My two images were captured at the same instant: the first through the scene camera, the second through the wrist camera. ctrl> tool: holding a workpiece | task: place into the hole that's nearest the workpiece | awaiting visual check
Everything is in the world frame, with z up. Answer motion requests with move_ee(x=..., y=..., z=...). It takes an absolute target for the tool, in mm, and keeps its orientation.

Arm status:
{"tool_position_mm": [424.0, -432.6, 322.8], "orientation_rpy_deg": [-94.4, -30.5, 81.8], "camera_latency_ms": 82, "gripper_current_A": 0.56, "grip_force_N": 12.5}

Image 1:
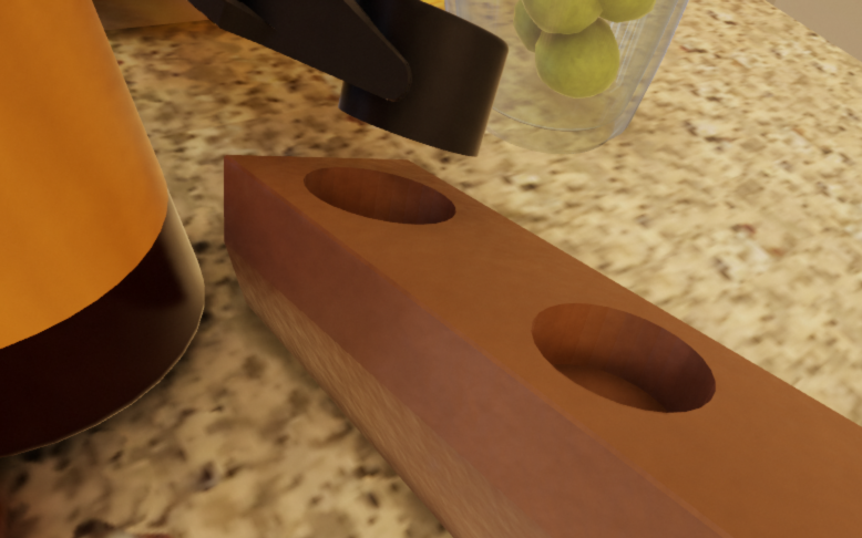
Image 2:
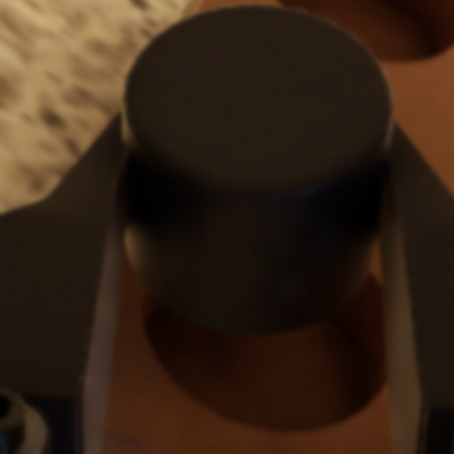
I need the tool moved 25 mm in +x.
move_ee(x=449.0, y=-432.6, z=322.8)
